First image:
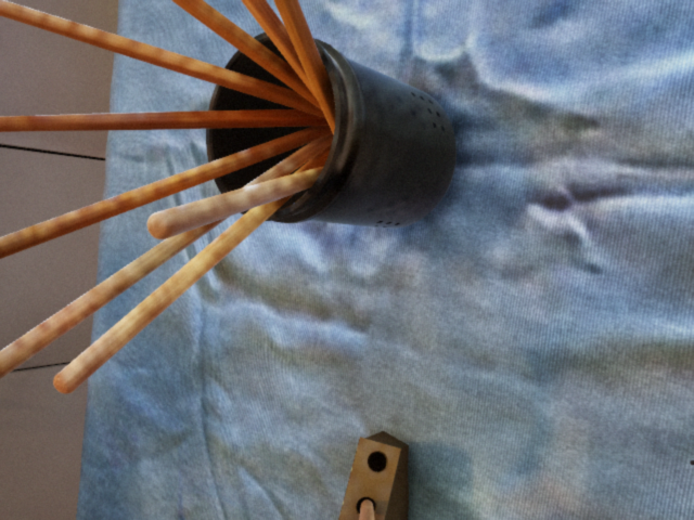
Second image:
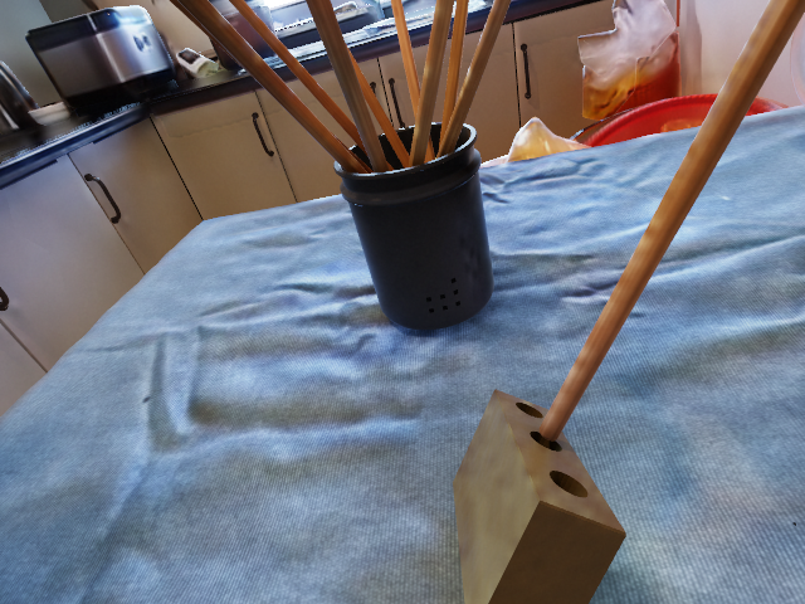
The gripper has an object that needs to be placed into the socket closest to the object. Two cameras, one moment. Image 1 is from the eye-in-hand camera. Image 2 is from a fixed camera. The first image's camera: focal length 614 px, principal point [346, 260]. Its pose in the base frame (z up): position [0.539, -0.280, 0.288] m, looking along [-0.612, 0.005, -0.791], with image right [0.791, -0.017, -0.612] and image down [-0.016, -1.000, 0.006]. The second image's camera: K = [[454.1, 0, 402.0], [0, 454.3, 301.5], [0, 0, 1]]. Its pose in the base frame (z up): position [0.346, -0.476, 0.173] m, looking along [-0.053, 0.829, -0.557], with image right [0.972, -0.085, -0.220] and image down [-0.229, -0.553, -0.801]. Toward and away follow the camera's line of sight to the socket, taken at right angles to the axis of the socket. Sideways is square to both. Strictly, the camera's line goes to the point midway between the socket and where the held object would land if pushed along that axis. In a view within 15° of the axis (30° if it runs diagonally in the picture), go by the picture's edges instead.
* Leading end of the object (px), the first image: [367, 505]
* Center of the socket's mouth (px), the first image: [366, 508]
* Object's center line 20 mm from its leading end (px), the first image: [367, 513]
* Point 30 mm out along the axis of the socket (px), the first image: [366, 512]
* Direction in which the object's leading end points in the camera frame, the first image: [0.03, 0.24, 0.97]
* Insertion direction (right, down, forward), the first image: [0.02, 0.32, 0.95]
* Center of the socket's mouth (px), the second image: [545, 441]
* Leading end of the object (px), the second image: [546, 436]
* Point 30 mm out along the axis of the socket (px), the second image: [591, 348]
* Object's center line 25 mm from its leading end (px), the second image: [587, 363]
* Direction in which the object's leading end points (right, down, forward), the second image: [-0.36, 0.89, 0.28]
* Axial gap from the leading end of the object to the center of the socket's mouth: 0.0009 m
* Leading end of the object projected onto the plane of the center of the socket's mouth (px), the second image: [545, 439]
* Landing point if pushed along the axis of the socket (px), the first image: [367, 505]
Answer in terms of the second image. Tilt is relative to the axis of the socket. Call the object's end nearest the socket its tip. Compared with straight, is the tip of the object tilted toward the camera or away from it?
The tip is tilted 4.3° away from the camera.
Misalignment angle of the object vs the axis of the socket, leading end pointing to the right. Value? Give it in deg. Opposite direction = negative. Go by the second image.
-2.7
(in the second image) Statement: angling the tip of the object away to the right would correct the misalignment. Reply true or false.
true
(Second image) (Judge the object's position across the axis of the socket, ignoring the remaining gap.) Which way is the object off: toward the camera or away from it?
Away from the camera, 1.0 mm.
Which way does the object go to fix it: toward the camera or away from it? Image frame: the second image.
Toward the camera, 1.0 mm.
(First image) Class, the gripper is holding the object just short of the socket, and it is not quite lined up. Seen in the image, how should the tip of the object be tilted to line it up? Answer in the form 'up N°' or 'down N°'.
down 5.0°
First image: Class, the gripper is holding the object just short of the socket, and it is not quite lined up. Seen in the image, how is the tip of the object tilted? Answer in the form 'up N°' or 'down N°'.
up 5.0°
